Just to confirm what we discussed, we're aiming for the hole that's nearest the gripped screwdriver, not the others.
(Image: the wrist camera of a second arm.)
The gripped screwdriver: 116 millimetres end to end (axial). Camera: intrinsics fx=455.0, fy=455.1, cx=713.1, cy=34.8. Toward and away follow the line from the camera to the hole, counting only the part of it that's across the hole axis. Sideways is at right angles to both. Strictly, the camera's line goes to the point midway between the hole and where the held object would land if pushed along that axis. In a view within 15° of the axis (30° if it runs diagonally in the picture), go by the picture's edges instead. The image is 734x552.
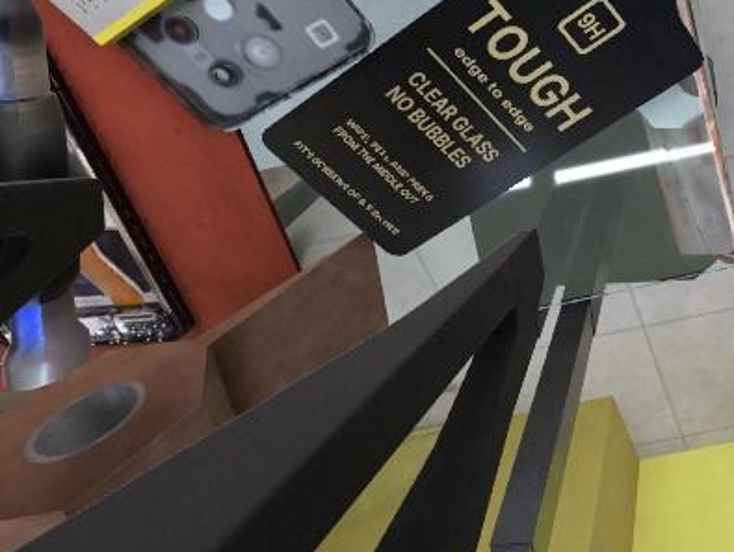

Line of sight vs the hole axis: 49°

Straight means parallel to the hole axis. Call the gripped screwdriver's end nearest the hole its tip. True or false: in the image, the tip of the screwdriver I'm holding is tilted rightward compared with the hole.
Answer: False
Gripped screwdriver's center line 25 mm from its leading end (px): (39, 274)
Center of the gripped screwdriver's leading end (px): (50, 369)
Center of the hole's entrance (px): (88, 419)

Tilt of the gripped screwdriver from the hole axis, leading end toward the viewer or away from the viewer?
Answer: Toward
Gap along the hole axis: 21.1 mm
